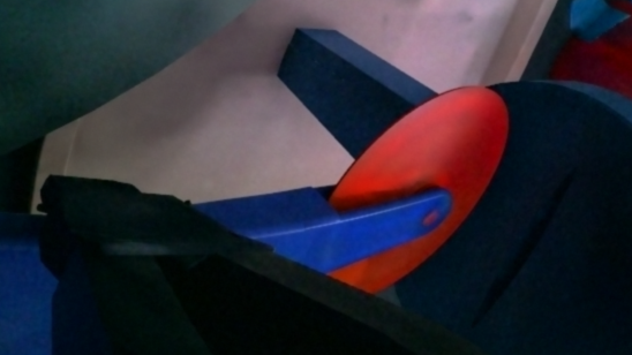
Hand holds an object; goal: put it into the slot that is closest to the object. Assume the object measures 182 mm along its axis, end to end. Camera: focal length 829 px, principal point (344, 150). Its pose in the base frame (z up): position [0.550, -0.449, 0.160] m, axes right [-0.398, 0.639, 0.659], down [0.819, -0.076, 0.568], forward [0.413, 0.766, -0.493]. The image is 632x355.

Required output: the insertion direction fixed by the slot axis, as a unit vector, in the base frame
[0.00, 1.00, 0.00]

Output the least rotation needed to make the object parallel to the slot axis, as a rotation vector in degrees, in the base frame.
[-3, 0, 1]

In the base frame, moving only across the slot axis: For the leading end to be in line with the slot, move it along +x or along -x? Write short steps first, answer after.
Move toward the bottom of the picture ≈ 17.6 mm, along [0.62, 0.00, 0.79]
Move to the far side ≈ -0.8 mm, along [0.79, 0.00, -0.62]
x: 17.6 × 0.62 + -0.8 × 0.79 = 10.3 mm
So: +x

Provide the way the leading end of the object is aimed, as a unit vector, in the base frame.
[0.01, 1.00, 0.06]

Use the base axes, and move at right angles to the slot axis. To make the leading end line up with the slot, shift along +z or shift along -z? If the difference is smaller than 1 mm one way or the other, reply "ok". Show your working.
Move toward the bottom of the picture ≈ 17.6 mm, along [0.62, 0.00, 0.79]
Move to the far side ≈ -0.8 mm, along [0.79, 0.00, -0.62]
z: 17.6 × 0.79 + -0.8 × -0.62 = 14.4 mm
So: +z

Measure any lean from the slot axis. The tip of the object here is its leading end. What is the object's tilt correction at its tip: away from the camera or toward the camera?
The tip needs 2° away from the camera.

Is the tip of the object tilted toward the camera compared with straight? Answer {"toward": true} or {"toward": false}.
{"toward": true}

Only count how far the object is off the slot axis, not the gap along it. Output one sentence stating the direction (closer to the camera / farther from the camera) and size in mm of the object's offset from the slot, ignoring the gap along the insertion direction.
The object is 0.8 mm farther from the camera.

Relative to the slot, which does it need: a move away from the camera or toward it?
toward

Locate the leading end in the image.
(484, 189)

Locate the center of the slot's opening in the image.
(521, 252)

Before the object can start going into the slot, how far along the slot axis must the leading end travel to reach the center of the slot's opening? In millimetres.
6.8 mm

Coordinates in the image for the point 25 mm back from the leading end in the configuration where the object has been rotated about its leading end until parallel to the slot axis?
(428, 201)

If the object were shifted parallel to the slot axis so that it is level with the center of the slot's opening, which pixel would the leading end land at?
(498, 186)
